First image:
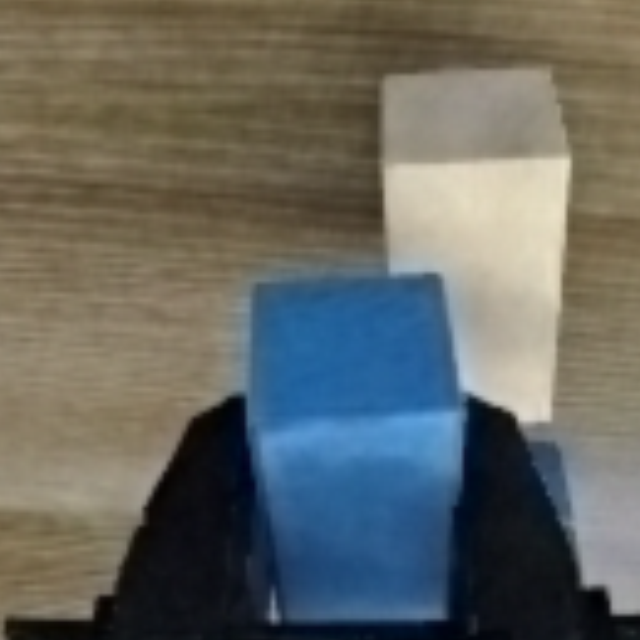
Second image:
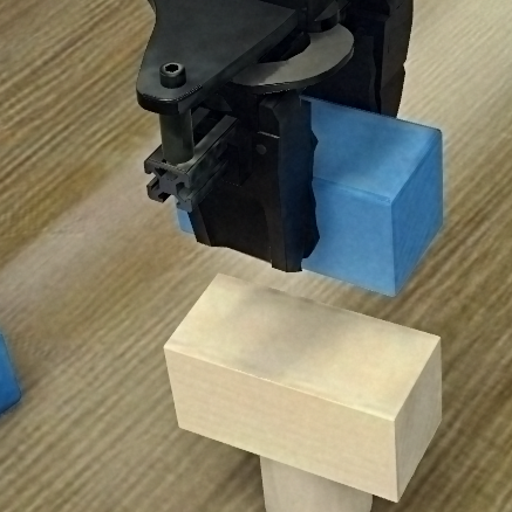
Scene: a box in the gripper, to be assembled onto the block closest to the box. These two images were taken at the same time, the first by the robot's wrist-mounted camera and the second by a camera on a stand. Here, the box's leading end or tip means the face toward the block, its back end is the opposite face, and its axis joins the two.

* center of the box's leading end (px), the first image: [353, 410]
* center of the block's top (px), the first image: [476, 309]
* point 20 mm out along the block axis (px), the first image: [483, 391]
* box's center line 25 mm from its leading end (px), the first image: [353, 529]
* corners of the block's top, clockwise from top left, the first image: [381, 162], [572, 156], [551, 426], [398, 432]
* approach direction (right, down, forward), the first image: [-0.03, -0.71, 0.71]
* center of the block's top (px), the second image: [300, 341]
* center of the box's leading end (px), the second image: [309, 228]
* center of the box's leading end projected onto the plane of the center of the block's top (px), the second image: [312, 278]
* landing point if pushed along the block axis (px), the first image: [355, 344]
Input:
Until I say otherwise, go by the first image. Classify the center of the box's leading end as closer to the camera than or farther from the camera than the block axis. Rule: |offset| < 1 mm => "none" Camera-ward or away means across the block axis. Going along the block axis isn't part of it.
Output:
farther
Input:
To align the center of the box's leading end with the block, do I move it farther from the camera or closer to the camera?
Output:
closer
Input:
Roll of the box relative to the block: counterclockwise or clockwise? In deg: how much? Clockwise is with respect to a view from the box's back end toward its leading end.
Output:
clockwise, 3 degrees
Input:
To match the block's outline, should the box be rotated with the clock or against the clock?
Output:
against
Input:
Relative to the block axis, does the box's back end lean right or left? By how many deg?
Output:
right, 1 degree
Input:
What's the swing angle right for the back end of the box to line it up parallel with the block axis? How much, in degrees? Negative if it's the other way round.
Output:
-1
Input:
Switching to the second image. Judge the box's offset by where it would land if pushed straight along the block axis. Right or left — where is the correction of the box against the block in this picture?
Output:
Left
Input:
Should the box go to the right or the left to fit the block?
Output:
It should go to the left.
